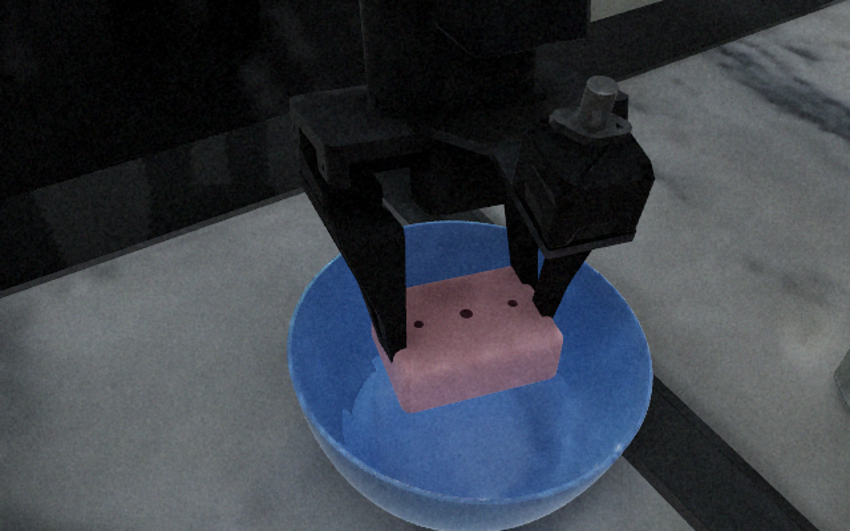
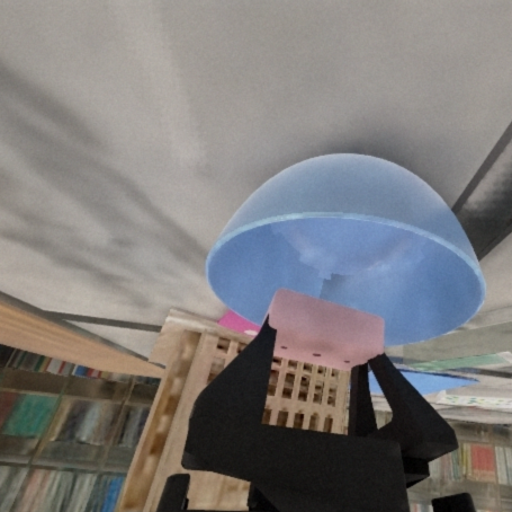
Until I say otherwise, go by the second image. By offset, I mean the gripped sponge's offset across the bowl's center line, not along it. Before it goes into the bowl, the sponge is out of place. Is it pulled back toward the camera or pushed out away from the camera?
Pushed out
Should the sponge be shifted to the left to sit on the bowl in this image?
No
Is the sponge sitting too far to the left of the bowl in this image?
Yes
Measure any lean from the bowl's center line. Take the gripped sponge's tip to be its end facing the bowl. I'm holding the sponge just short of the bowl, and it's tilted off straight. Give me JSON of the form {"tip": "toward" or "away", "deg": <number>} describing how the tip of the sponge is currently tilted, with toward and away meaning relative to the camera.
{"tip": "away", "deg": 4}
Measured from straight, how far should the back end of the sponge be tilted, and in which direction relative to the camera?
4°, away from the camera
